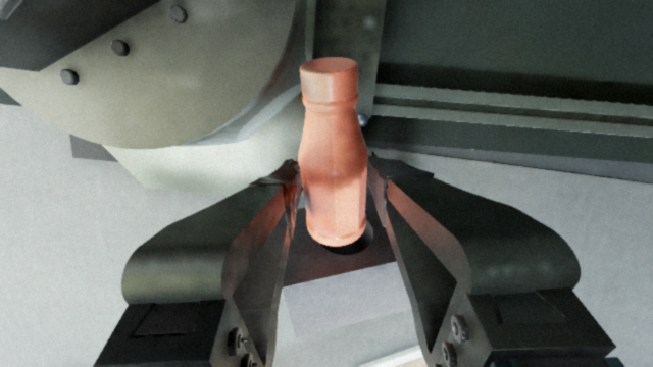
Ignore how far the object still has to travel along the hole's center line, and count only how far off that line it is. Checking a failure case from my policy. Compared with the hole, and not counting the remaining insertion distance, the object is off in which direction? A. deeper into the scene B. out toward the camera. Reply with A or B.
B
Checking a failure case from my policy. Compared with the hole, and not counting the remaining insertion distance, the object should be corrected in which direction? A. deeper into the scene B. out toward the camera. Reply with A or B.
A
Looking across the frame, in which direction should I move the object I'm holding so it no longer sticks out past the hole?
To the right.
